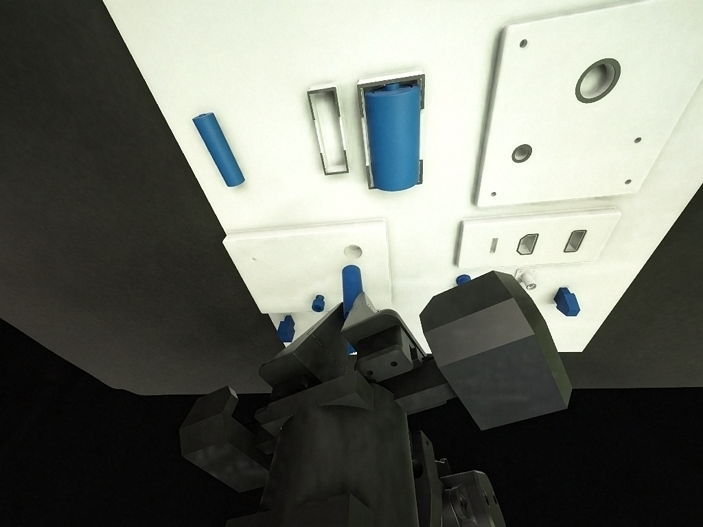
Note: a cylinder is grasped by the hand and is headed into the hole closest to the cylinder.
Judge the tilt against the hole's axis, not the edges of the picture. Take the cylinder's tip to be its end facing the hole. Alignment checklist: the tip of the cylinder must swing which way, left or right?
right
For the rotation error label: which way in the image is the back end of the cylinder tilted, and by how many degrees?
Right, 7°
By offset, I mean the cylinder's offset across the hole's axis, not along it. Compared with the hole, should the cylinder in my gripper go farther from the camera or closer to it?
It should go closer to the camera.
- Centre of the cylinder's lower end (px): x=351, y=271
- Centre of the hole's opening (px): x=352, y=252
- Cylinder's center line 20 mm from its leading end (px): x=352, y=288
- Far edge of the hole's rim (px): x=352, y=259
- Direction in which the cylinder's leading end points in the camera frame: [-0.06, -0.64, 0.76]
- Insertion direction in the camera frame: [0.07, -0.65, 0.75]
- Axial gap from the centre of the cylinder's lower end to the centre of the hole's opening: 20.8 mm
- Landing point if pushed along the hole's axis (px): x=352, y=256
